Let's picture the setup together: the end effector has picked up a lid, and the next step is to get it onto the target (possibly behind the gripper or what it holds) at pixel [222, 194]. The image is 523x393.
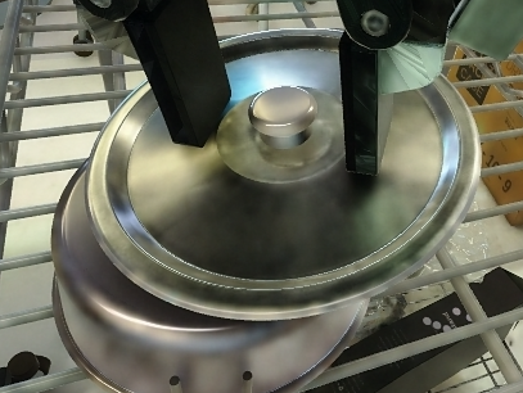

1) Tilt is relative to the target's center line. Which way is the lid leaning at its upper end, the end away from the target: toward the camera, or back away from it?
Toward the camera
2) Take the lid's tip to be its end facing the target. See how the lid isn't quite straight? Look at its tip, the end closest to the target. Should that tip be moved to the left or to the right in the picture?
Left
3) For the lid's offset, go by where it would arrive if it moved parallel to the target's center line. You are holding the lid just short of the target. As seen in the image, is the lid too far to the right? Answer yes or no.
Yes
